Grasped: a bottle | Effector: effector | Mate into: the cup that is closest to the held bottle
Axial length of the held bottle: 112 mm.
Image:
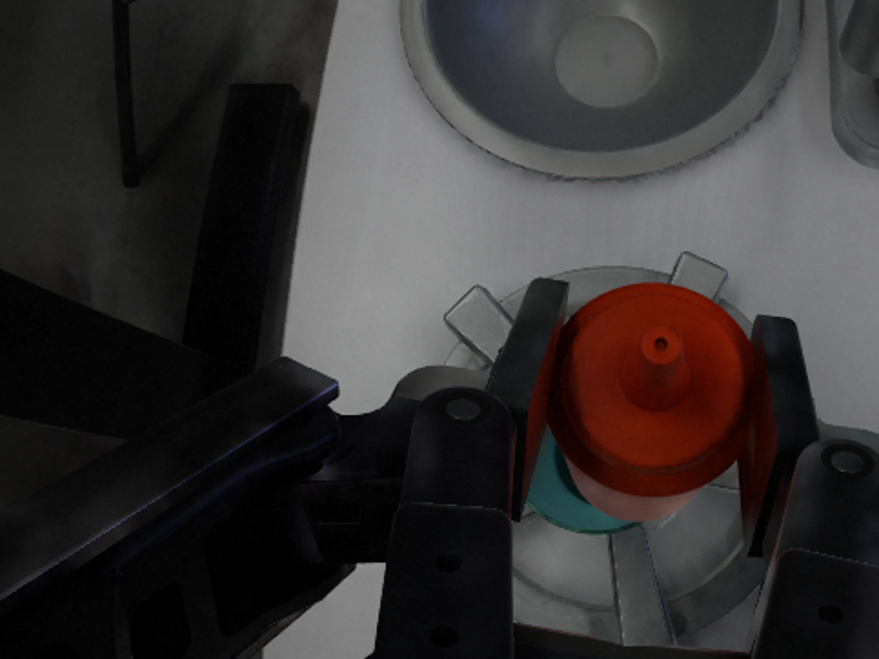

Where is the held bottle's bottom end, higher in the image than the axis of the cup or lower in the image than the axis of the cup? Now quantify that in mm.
3.2 mm lower

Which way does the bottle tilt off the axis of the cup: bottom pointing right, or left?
Left

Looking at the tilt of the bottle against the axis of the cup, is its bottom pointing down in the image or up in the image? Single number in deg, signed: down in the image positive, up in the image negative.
4

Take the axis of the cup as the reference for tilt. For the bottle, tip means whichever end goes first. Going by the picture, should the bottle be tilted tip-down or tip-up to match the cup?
tip-up

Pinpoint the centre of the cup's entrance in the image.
[595, 441]

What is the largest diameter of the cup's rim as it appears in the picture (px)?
180

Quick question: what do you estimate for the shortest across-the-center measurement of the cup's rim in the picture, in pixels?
176

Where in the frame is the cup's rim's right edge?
[686, 441]

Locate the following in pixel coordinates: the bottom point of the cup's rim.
[594, 530]

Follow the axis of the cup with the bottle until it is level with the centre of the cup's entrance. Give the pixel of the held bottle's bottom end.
[638, 454]
